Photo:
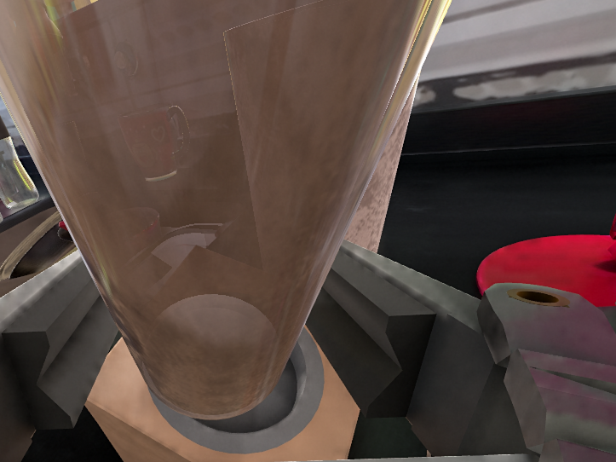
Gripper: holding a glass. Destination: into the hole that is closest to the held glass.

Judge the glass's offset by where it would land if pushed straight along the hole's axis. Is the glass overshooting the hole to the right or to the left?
left
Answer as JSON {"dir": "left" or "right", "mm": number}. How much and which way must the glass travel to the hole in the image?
{"dir": "right", "mm": 8.8}
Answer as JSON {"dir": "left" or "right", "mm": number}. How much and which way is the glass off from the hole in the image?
{"dir": "left", "mm": 8.8}
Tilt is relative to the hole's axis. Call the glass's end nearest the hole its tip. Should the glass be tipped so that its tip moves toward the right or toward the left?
Its tip should move toward the left.
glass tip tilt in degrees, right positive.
4
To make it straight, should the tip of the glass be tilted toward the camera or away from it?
The tip should be tilted 3° away from the camera.
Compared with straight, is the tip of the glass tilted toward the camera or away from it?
The tip is tilted 3° toward the camera.
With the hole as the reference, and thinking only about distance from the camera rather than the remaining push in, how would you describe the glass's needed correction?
Further from the camera
